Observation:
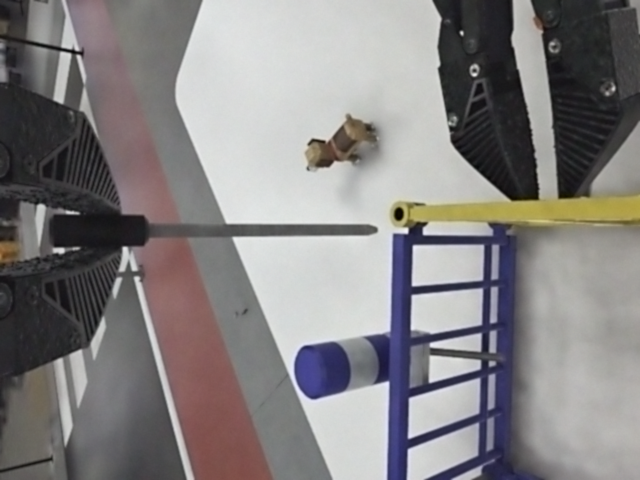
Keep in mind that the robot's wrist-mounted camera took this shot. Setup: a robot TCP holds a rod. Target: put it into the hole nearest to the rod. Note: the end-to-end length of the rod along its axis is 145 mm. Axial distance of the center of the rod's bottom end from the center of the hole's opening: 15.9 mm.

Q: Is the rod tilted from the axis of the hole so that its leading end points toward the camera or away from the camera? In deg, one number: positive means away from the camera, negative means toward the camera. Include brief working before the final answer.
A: If it were straight, the rod would be seen about 46° from end-on
It's seen about 57° from end-on
Its back end leans 57 - 46 = 11° away from the camera, so its leading end points toward the camera
Final answer: -11
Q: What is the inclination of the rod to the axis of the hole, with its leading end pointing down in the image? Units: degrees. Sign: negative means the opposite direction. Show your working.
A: Leading end at (376, 229)
50 mm back along its center line: (284, 230)
If it were straight, that would be at (295, 228)
The difference has a component of 2.7 px down in the image
At about 2.21 px/mm, that's 2.7 / 2.21 = 1.2 mm
Its back end leans asin(1.2 / 50) = 1° that way, so its leading end points up in the image
Final answer: -1
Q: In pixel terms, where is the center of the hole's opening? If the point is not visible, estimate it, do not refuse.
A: (398, 214)
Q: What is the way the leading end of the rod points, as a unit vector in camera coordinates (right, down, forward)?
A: [0.90, -0.01, 0.44]
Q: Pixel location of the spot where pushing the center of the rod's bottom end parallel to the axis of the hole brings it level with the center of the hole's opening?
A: (398, 230)
